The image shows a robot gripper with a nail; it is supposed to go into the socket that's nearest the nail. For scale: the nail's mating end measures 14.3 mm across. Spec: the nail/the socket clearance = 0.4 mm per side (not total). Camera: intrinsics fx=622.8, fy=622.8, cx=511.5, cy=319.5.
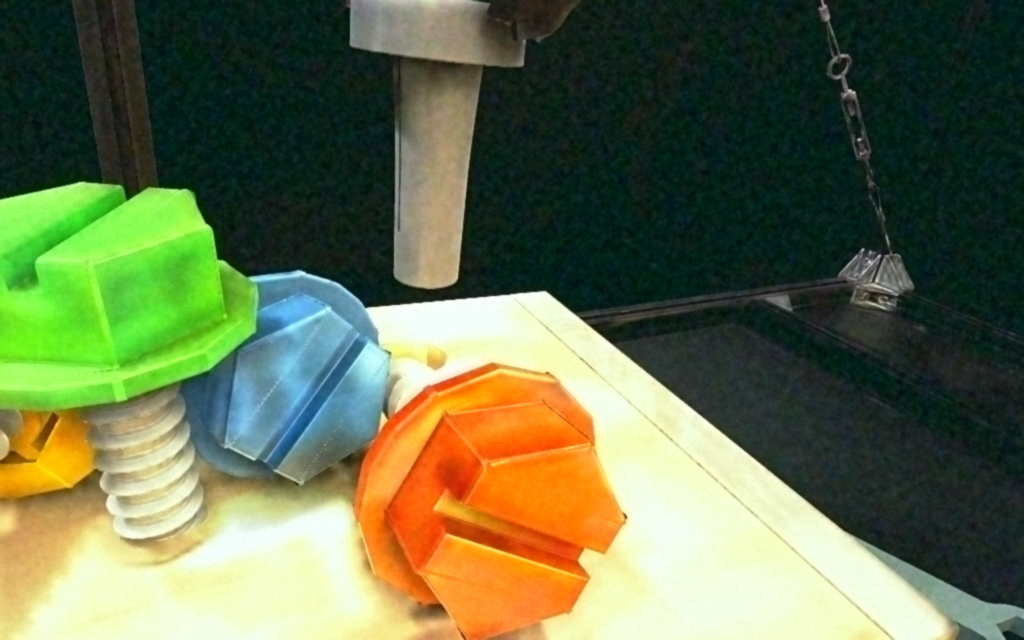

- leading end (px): (425, 277)
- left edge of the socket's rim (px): (379, 355)
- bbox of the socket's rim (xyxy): [380, 341, 446, 373]
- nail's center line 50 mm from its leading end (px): (439, 29)
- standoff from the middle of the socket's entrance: 19.4 mm
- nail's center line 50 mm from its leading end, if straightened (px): (439, 29)
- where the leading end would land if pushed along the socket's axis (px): (421, 353)
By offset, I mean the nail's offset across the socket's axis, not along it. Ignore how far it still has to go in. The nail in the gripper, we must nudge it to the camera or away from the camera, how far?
To the camera, 1.5 mm.
